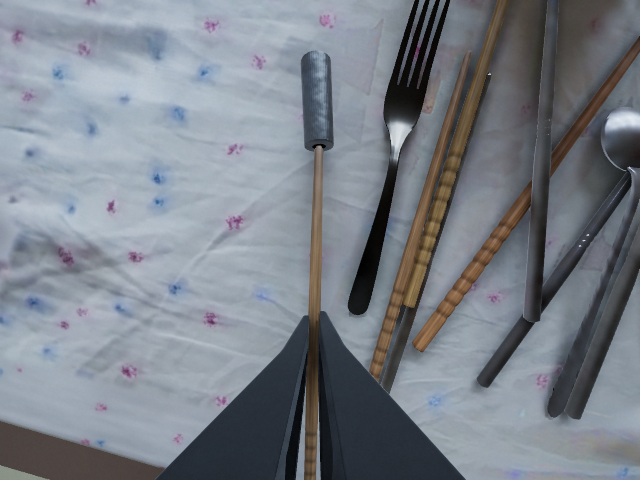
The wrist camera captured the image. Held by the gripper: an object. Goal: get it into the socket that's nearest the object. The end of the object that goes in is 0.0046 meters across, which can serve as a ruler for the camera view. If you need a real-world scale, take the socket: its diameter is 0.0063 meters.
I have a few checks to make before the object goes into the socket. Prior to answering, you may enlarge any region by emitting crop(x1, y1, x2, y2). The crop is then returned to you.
crop(250, 130, 350, 230)
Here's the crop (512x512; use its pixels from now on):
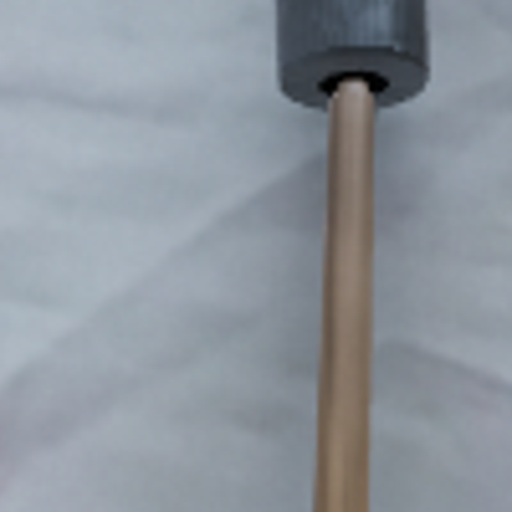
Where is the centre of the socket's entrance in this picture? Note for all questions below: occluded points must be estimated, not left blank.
(353, 84)
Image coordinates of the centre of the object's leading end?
(352, 84)
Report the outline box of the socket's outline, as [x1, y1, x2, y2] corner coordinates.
[318, 71, 388, 98]
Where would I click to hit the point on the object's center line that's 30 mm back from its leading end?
(344, 433)
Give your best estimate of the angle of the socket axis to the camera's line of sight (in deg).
70°
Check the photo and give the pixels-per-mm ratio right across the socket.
11.1
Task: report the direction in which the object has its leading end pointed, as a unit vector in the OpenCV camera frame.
[0.03, -0.99, -0.16]
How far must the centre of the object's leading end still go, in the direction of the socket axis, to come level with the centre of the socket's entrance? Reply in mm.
1.4 mm
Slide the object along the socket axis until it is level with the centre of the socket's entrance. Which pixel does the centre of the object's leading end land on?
(352, 67)
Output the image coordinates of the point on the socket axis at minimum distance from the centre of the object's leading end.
(354, 101)
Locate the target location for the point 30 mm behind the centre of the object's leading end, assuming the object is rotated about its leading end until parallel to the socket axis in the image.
(366, 433)
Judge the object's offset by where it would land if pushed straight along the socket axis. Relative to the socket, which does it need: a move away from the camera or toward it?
away
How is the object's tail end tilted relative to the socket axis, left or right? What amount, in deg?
left, 4°
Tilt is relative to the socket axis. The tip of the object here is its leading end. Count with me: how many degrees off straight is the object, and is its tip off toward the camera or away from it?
5 degrees, toward the camera.
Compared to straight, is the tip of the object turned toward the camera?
Yes
